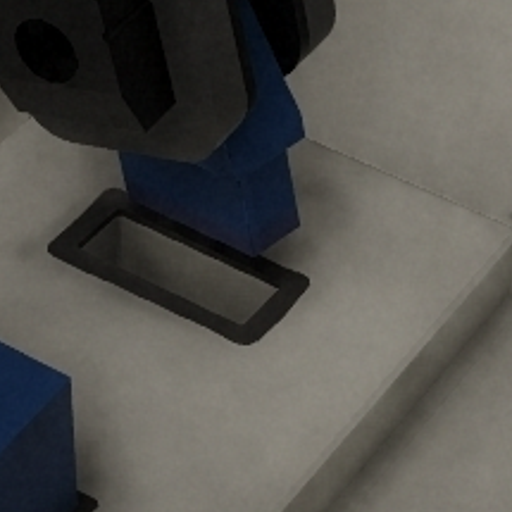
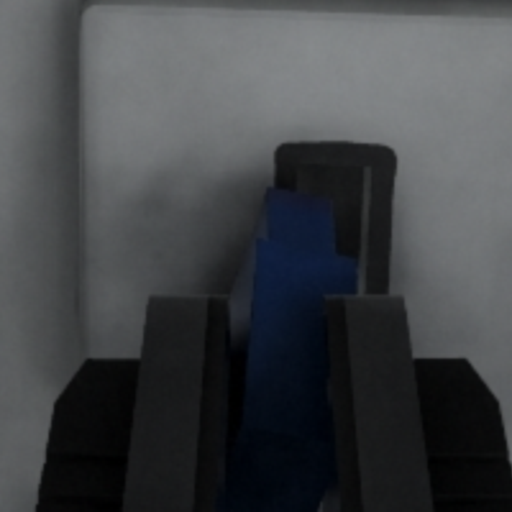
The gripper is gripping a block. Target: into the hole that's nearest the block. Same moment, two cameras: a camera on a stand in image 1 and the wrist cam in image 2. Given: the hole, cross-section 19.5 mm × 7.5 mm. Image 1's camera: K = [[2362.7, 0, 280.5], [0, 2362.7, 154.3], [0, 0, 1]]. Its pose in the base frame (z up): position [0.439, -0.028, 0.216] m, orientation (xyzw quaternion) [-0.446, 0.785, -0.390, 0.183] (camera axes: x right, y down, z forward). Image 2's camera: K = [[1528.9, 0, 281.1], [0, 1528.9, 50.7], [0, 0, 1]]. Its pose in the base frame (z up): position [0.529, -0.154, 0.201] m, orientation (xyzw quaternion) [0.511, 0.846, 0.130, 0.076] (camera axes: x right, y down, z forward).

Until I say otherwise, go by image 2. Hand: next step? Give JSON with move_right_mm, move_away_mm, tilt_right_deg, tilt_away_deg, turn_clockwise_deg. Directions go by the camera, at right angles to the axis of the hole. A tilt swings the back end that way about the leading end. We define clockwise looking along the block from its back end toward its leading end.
{"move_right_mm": 5.5, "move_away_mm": 0.5, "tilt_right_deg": 0, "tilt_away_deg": -14, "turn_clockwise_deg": -13}
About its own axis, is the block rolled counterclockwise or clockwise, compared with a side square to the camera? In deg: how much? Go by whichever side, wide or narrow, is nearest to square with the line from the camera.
clockwise, 16 deg
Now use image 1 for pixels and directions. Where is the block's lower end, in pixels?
(212, 211)
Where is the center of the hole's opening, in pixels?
(179, 265)
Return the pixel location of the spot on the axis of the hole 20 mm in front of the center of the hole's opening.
(186, 101)
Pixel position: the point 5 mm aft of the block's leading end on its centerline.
(203, 168)
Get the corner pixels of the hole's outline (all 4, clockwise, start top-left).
(74, 246), (118, 206), (284, 283), (242, 327)
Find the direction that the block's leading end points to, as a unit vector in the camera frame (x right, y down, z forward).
[0.16, 0.83, 0.53]
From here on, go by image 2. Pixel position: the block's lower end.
(273, 267)
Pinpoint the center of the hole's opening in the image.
(330, 256)
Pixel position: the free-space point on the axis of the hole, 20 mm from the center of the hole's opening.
(338, 356)
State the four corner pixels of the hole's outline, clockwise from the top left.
(296, 163), (373, 165), (363, 346), (288, 344)
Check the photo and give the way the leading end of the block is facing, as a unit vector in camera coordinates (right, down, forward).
[-0.01, -0.52, 0.85]
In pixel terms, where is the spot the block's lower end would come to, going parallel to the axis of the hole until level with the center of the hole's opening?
(273, 253)
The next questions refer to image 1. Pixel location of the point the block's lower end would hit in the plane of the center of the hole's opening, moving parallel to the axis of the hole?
(211, 234)
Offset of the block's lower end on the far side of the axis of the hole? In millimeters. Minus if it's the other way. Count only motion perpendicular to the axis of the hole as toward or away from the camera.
4.7
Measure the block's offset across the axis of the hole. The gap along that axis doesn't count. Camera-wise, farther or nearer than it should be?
Farther
